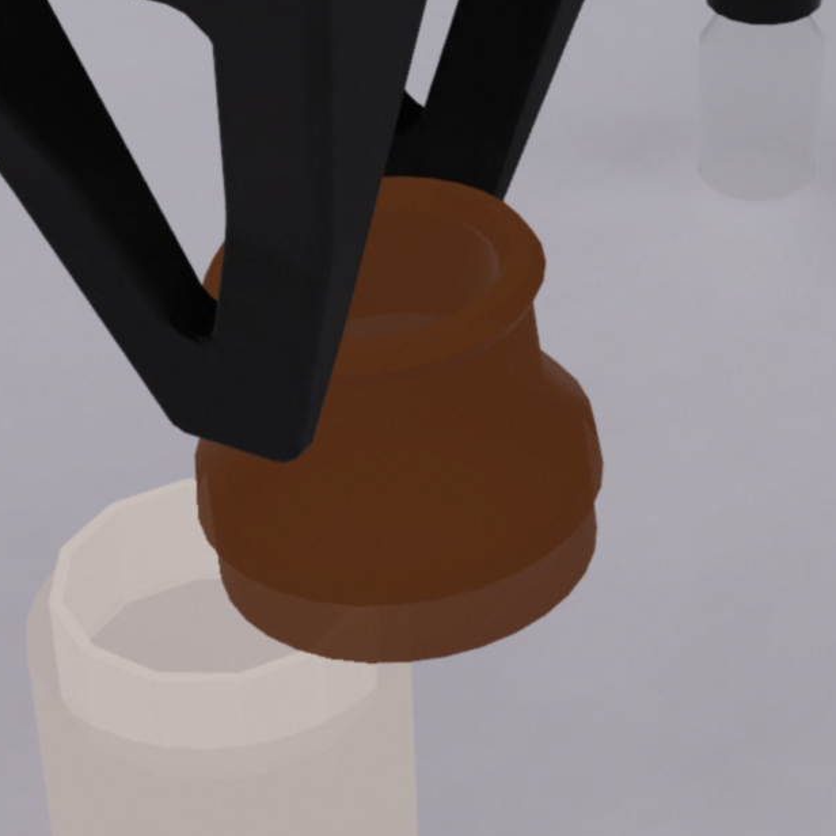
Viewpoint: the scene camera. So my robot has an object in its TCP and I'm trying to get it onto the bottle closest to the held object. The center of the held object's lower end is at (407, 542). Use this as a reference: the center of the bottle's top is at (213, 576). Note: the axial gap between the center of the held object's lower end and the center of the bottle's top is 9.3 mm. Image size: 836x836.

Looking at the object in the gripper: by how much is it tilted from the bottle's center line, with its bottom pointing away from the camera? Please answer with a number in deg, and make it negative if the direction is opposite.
-1.9

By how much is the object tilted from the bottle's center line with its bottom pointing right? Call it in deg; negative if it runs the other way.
4.2

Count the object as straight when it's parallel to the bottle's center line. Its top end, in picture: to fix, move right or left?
right

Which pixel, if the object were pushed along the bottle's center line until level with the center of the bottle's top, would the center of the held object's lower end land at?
(410, 612)

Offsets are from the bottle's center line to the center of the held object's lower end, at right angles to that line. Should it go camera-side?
No.
